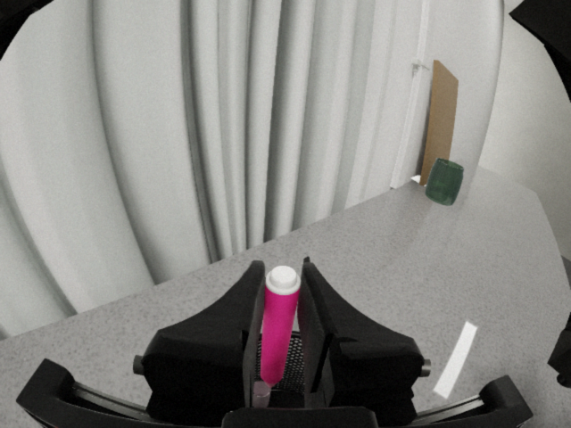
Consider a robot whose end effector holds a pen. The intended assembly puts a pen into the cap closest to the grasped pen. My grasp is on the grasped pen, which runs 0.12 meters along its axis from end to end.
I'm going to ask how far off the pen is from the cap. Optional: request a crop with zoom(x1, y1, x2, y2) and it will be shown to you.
zoom(220, 328, 320, 428)
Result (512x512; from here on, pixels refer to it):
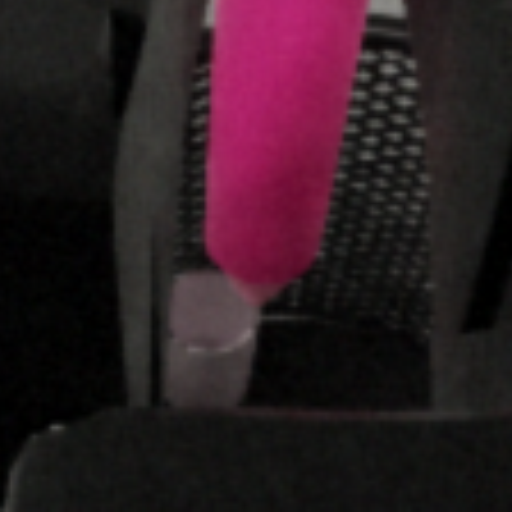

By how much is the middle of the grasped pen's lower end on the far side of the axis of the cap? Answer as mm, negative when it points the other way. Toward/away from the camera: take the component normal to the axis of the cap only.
-4.1

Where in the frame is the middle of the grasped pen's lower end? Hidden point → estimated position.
(254, 297)

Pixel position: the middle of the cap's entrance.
(208, 310)

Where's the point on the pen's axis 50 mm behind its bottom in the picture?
(274, 141)

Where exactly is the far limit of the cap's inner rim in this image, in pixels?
(213, 272)

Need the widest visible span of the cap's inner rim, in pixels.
90 px

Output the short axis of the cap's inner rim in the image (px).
76 px

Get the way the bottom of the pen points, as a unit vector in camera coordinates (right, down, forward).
[-0.09, 0.87, 0.48]

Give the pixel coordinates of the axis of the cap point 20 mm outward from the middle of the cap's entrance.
(213, 262)

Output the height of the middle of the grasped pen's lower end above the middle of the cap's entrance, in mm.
17.6 mm

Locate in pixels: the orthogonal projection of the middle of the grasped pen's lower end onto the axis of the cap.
(212, 268)

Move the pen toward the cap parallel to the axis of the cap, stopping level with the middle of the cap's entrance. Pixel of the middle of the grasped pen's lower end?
(248, 338)

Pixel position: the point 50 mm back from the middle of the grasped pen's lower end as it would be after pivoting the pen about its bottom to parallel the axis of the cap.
(279, 139)

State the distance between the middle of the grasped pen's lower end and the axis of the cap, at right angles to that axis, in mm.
7.9 mm
